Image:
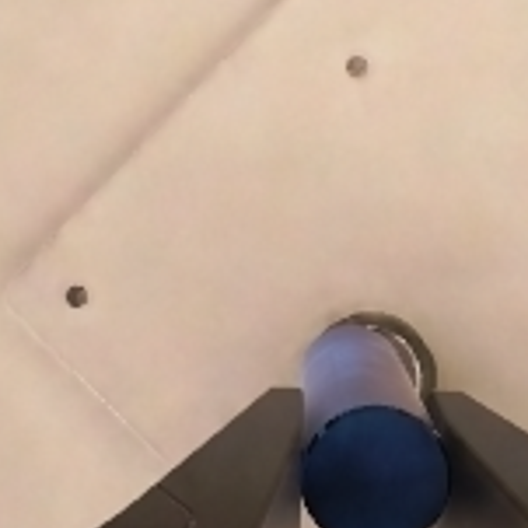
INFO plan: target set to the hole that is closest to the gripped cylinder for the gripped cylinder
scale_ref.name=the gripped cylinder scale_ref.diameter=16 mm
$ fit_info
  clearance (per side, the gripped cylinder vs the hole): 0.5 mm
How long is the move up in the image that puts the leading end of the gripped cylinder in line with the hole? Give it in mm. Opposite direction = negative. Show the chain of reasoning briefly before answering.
Leading end at (350, 374), hole at (368, 378)
Gap along the axis ≈ 5.9 mm
Pushed straight in, it lands at (350, 373)
Its miss has a component of 5.6 px up in the image
Scale that way ≈ 6.13 px/mm
Offset = 5.6 / 6.13 = 0.9 mm
Answer: -0.9
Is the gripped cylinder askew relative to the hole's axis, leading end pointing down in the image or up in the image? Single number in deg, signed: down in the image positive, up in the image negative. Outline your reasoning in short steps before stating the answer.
Leading end at (350, 374)
30 mm back along its center line: (363, 428)
If it were straight, that would be at (353, 379)
The difference has a component of 49.8 px down in the image
At about 8.07 px/mm, that's 49.8 / 8.07 = 6.2 mm
Its tail end leans asin(6.2 / 30) = 12° that way, so its leading end points up in the image
Answer: -12
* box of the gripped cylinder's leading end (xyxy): [300, 324, 400, 422]
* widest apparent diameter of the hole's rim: 106 px
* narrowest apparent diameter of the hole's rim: 103 px
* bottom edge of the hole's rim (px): (368, 432)
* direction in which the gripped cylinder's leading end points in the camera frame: [0.00, -0.13, 0.99]
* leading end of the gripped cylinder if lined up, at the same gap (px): (369, 379)
